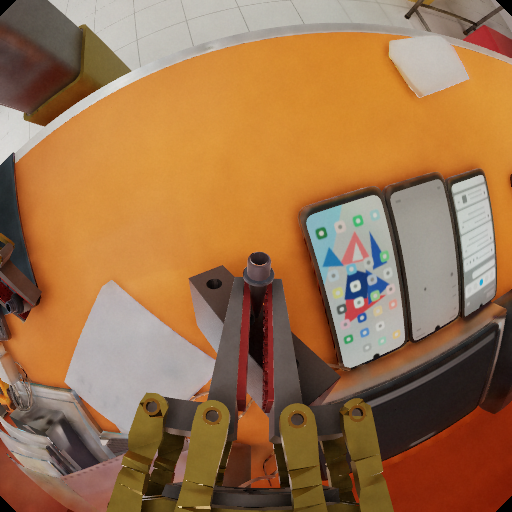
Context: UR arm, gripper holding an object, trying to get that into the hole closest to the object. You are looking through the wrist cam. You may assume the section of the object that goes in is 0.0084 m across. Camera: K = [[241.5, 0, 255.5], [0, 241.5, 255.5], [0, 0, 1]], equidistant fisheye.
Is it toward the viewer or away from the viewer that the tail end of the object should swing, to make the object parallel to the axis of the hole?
away
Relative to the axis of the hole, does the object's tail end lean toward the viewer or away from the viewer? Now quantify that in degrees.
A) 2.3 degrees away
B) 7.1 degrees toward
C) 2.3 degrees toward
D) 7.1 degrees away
B
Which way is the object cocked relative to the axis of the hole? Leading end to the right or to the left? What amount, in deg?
right, 0.8 degrees
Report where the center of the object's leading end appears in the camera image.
(256, 316)
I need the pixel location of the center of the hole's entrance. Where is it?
(245, 319)
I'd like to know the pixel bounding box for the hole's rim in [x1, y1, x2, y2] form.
[236, 312, 255, 326]
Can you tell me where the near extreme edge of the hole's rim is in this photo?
(245, 326)
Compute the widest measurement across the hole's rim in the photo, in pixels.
19 px
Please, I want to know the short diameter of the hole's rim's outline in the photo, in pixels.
14 px
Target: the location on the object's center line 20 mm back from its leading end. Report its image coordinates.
(257, 292)
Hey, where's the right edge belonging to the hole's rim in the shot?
(255, 319)
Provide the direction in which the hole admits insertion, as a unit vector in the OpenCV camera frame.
[-0.04, 0.82, 0.57]
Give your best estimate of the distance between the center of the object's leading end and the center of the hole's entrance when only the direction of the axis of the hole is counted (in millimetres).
2.5 mm
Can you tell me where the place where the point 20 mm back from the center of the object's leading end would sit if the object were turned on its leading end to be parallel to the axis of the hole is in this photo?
(258, 289)
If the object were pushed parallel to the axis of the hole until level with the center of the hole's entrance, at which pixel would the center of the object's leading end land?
(256, 319)
